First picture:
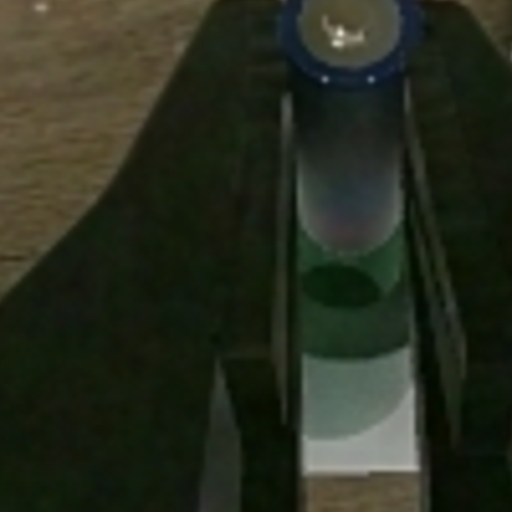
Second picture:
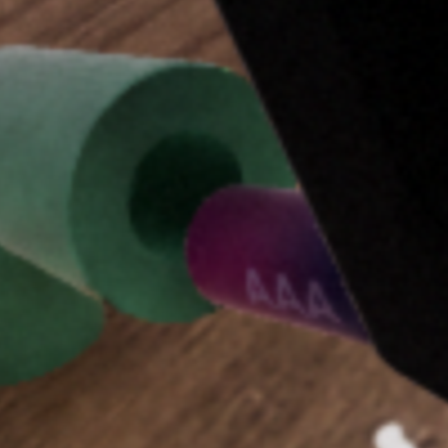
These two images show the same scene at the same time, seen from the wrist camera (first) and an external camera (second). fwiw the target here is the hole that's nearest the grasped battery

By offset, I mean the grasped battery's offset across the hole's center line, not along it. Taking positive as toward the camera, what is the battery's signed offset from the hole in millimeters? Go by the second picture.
-1.9 mm
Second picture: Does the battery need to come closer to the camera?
Yes.
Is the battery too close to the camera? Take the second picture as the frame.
No.
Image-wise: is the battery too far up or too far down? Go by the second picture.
Too far down
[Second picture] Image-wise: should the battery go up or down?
Up
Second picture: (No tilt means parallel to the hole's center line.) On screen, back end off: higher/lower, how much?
Higher, 7°
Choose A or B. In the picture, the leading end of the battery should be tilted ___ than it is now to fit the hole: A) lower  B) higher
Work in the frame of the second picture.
B
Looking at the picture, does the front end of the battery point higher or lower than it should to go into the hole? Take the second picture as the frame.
lower
